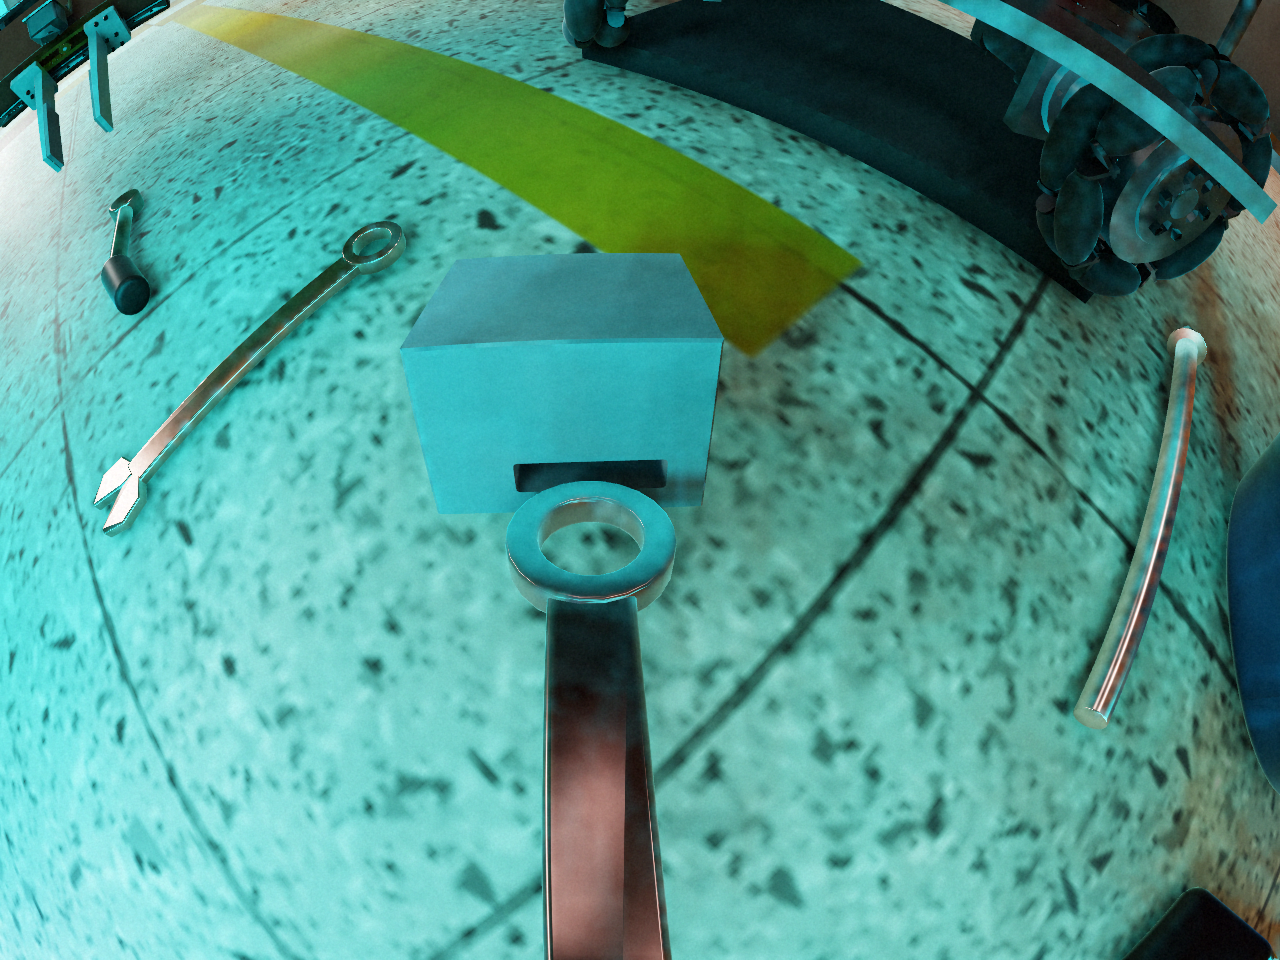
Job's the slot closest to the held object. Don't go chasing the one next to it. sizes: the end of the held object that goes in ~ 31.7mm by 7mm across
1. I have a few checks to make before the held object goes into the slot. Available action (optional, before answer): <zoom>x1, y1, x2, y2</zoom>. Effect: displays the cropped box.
<zoom>290, 270, 980, 960</zoom>
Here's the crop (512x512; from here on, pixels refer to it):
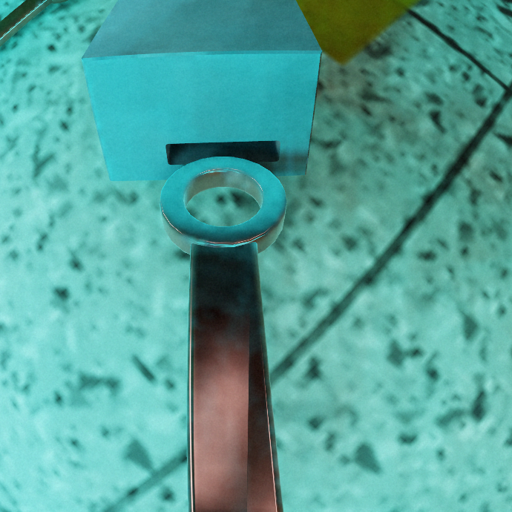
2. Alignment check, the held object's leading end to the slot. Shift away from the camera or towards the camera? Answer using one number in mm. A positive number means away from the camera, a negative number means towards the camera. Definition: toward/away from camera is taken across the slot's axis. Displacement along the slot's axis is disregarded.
-2.0
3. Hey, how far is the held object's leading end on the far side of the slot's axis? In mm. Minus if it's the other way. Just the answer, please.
2.0
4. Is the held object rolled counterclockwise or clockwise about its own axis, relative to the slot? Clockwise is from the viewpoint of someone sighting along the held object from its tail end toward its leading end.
Clockwise
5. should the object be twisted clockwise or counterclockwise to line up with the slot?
counterclockwise
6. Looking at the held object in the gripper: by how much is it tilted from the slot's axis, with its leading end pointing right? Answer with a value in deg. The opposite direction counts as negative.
0.8
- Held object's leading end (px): (222, 164)
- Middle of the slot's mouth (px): (223, 152)
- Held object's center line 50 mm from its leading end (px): (226, 325)
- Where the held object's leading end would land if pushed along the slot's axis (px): (222, 158)
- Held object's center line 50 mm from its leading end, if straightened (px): (229, 325)
